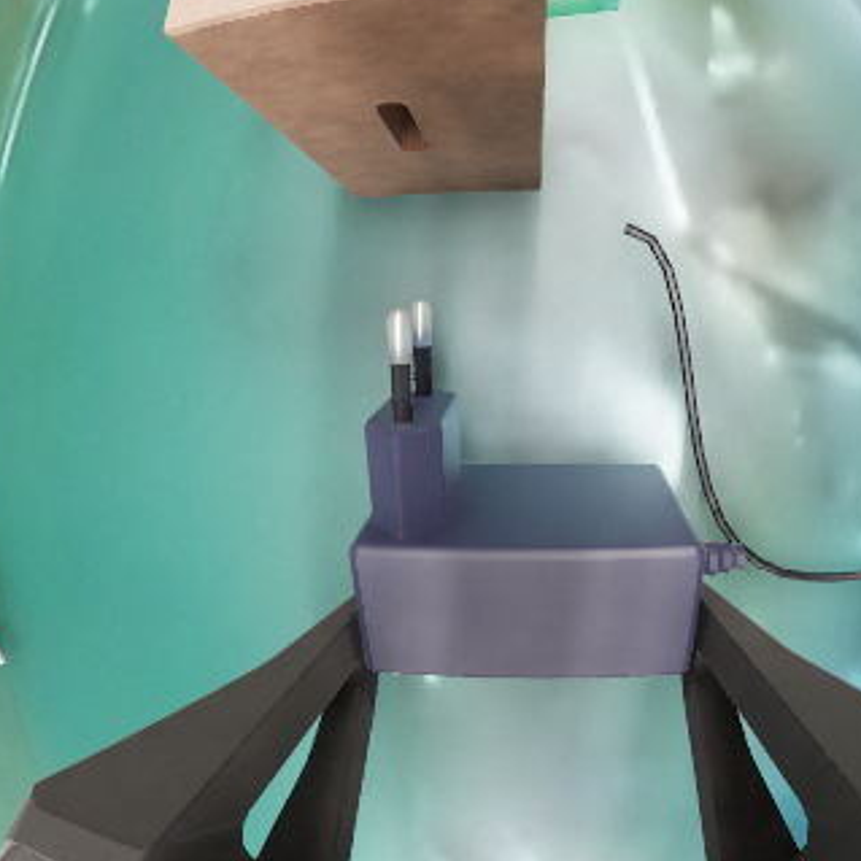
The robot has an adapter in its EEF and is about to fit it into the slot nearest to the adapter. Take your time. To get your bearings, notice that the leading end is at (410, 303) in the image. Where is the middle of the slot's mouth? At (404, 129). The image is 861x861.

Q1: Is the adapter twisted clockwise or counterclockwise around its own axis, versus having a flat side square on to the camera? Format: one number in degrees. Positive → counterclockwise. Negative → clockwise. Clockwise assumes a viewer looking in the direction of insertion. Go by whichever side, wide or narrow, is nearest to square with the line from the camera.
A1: 12
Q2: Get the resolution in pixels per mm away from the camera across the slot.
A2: 2.0
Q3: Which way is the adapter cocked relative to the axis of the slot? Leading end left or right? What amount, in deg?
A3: Left, 2°
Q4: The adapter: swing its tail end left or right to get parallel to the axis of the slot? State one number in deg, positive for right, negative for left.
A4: -2
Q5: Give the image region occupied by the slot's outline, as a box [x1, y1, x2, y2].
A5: [376, 102, 428, 151]
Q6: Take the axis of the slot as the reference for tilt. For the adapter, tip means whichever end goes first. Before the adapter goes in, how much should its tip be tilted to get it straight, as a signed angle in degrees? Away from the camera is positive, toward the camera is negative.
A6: +10°
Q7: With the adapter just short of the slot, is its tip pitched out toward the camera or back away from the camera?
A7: Out toward the camera
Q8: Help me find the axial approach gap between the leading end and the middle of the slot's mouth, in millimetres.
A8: 31 mm
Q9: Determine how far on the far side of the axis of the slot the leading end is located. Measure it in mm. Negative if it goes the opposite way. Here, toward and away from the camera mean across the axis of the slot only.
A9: 5
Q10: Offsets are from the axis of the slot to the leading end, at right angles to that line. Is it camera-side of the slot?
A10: No.
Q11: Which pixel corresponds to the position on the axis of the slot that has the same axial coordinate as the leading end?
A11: (400, 301)
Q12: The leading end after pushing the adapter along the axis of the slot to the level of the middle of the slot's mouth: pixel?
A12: (413, 138)
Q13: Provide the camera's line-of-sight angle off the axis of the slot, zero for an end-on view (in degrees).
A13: 68°
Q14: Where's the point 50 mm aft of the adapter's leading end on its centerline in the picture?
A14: (424, 555)
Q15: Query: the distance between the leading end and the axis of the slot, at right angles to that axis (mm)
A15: 5 mm
